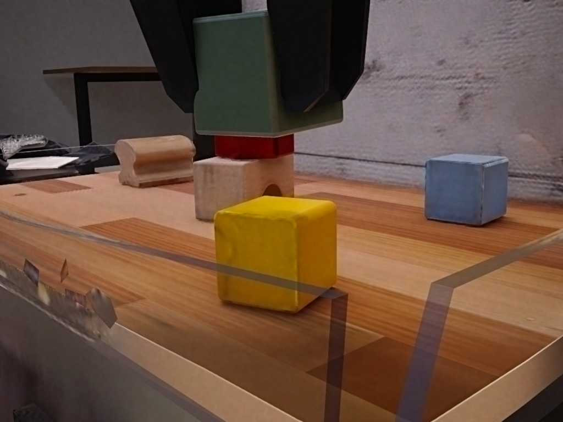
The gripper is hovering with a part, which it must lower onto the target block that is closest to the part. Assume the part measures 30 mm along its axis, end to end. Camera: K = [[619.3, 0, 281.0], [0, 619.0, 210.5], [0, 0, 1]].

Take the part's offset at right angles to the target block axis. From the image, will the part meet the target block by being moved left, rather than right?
No
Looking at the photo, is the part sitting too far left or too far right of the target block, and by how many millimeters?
Too far left, 1 mm
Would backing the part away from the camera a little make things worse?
No
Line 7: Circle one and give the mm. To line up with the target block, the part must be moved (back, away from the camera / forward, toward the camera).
Back, away from the camera, 21 mm
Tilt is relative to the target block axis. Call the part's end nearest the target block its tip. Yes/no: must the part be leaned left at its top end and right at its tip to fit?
no
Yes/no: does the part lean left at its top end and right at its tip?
yes
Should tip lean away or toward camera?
toward
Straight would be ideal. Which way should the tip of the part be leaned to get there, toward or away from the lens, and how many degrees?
Toward the lens, 3°
